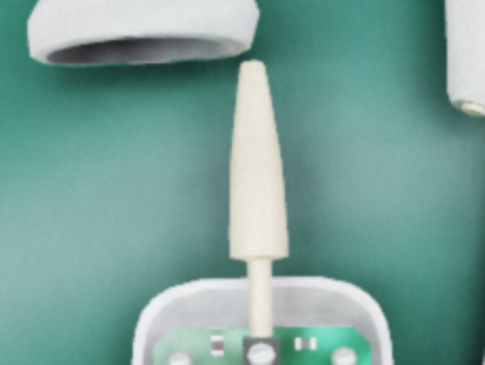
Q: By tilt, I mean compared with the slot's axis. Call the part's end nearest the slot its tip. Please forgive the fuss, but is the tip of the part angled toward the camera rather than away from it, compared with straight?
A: No
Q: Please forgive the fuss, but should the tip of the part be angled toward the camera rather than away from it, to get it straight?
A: Yes
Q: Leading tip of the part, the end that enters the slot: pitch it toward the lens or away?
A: Toward the lens
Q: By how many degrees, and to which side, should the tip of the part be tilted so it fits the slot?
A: 4° to the right
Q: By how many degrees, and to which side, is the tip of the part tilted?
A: 4° to the left
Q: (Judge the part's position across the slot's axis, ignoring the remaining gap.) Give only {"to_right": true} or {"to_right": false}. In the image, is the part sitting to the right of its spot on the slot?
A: {"to_right": true}
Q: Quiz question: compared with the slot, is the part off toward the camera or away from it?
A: Away from it
